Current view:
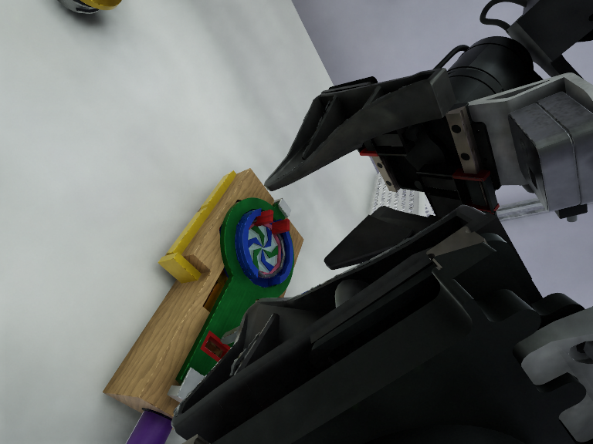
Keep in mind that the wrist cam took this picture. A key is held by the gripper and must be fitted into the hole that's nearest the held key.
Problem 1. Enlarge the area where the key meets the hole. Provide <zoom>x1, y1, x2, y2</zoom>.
<zoom>160, 290, 260, 390</zoom>
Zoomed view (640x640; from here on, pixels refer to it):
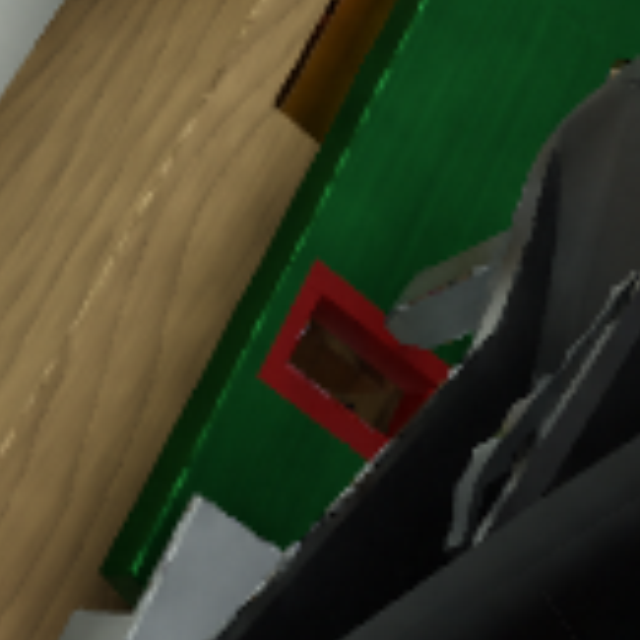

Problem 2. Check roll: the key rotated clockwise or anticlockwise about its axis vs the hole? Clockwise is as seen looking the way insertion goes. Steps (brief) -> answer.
Across its leading end, its midline runs from x=384, y=310 to x=483, y=420
Matched to the hole, that would run from x=375, y=328 to x=490, y=402
So it's rolled about 16° clockwise
Answer: Clockwise

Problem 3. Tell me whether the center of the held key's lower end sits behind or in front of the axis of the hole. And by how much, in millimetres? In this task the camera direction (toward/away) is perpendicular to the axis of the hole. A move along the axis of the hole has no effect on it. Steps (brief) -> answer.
Leading end at x=434, y=366, hole at x=365, y=377
Gap along the axis ≈ 12.7 mm
Pushed straight in, it lands at x=341, y=367
Its miss has a component of 24.3 px toward the viewer
Scale that way ≈ 8.03 px/mm
Offset = 24.3 / 8.03 = 3.0 mm
Answer: 3.0 mm in front

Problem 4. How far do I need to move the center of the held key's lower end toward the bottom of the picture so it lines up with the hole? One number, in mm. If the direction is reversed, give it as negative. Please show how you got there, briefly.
Leading end at x=434, y=366, hole at x=365, y=377
Gap along the axis ≈ 12.7 mm
Pushed straight in, it lands at x=341, y=367
Its miss has a component of 10.4 px toward the top of the picture
Scale that way ≈ 11.17 px/mm
Offset = 10.4 / 11.17 = 0.9 mm
Answer: 0.9
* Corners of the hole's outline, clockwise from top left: x=322, y=299, x=435, y=390, x=407, y=453, x=290, y=363
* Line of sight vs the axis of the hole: 41 degrees
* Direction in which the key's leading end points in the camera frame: [-0.75, 0.48, 0.46]
